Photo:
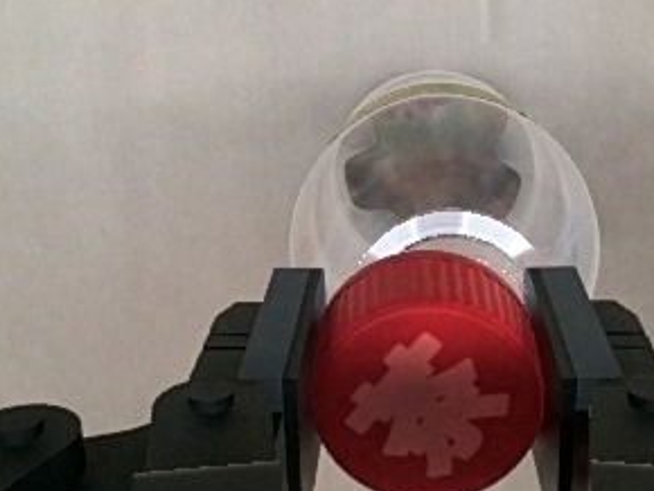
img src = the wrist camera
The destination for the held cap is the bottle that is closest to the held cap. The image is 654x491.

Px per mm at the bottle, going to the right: 7.2
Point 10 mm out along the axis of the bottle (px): (456, 362)
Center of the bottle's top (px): (454, 341)
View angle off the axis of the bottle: 16°
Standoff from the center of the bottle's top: 0.46 cm
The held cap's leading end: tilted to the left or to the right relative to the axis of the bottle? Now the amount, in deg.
0°
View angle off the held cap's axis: 27°
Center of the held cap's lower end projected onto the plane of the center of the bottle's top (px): (425, 340)
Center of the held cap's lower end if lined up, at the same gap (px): (455, 350)
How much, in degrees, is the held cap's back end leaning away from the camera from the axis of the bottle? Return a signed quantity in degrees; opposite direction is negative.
11
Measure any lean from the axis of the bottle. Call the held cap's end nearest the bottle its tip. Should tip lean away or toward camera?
away
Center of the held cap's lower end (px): (425, 349)
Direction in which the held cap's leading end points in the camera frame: [0.01, -0.37, 0.93]
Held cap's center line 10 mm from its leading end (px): (426, 385)
